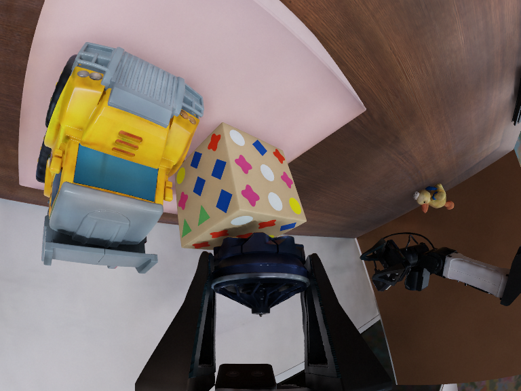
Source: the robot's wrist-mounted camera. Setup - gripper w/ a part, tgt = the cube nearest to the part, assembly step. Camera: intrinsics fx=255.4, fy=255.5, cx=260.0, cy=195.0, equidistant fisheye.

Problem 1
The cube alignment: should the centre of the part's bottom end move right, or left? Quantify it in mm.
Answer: left, 6.3 mm
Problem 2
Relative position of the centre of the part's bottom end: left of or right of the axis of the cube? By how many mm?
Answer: right, 6.3 mm
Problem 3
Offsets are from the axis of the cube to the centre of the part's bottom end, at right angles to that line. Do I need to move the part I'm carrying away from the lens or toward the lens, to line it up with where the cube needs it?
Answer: I need to move it away from the lens.
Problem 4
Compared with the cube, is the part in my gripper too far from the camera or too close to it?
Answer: It's too close to the camera.
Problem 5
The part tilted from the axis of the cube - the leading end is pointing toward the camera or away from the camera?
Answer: away
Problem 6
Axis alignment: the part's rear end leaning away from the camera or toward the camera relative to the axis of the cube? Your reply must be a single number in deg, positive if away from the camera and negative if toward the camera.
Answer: -6
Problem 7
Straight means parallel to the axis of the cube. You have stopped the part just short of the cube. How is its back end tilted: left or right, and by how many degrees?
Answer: Left, 11°
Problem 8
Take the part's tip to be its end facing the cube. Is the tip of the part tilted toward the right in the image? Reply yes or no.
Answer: yes
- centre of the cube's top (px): [244, 236]
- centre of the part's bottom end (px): [258, 247]
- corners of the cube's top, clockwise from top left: [181, 249], [240, 210], [308, 222], [247, 252]
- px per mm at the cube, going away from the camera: 0.5
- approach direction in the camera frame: [-0.22, -0.87, 0.43]
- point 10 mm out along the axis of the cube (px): [248, 252]
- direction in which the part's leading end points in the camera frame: [-0.02, -0.85, 0.52]
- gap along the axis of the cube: 10.0 mm
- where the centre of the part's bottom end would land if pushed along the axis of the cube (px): [254, 230]
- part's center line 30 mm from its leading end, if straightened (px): [271, 300]
